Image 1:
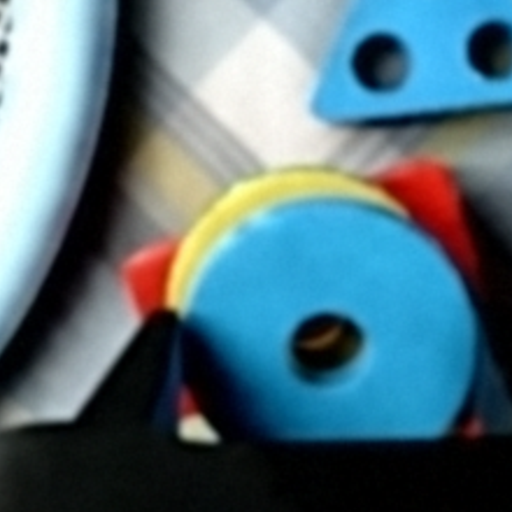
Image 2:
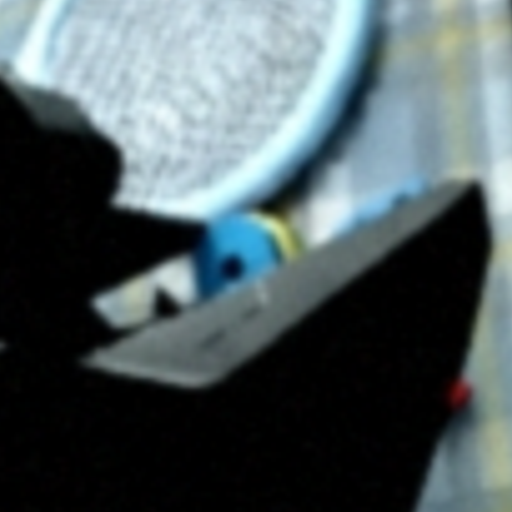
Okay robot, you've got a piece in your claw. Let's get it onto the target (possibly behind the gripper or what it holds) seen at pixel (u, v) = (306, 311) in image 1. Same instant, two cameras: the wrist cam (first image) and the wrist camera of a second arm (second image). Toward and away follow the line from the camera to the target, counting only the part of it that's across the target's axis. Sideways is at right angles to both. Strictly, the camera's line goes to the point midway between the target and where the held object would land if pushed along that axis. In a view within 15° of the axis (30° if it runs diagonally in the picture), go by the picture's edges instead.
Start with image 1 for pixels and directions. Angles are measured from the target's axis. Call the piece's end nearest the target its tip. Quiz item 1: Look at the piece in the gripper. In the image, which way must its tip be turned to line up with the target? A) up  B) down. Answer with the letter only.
B
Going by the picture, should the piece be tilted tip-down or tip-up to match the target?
tip-down
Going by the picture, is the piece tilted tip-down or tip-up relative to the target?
tip-up
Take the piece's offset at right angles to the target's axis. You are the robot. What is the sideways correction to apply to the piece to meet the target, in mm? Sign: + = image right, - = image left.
-3.1 mm
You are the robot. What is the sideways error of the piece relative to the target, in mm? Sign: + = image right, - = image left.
+3.1 mm
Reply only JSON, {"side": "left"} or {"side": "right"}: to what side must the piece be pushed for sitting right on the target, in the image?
{"side": "left"}
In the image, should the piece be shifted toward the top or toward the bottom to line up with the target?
Toward the top
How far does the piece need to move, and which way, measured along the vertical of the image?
2.5 mm toward the top
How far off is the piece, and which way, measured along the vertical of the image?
2.5 mm toward the bottom
